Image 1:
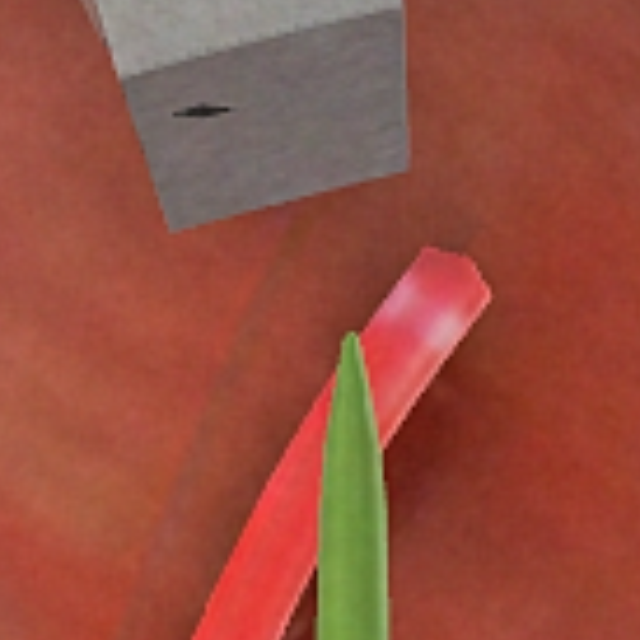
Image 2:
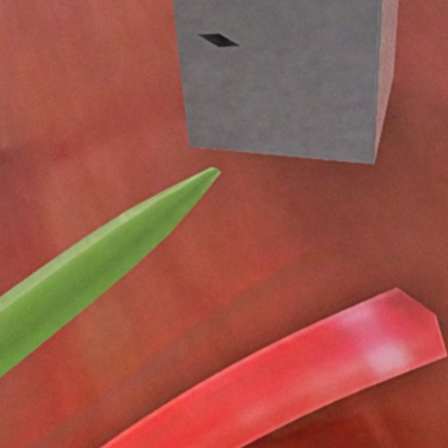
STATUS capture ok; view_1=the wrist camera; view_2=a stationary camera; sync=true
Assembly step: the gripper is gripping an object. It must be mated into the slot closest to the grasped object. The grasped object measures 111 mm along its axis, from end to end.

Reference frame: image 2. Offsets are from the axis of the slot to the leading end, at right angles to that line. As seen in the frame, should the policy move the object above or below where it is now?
Above
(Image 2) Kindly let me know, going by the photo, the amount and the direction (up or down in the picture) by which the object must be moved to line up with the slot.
Up, 6 mm
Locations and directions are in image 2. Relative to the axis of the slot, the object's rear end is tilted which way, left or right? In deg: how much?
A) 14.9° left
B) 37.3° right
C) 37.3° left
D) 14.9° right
A
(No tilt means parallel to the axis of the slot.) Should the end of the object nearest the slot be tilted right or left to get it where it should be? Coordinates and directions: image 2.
left
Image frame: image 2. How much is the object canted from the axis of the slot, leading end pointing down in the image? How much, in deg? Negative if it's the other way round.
-4.2
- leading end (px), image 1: [351, 333]
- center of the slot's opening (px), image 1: [203, 111]
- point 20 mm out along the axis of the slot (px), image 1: [251, 262]
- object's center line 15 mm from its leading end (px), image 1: [352, 471]
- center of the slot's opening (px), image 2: [218, 40]
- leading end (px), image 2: [217, 168]
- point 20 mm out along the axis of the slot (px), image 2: [168, 86]
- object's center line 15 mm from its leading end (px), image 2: [134, 232]
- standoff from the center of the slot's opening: 26 mm
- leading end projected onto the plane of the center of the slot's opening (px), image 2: [271, 88]
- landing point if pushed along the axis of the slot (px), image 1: [283, 138]
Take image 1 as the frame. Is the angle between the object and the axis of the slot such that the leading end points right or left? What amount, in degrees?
15.5° right
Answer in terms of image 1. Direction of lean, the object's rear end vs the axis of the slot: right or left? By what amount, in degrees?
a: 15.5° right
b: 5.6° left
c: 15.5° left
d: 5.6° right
c
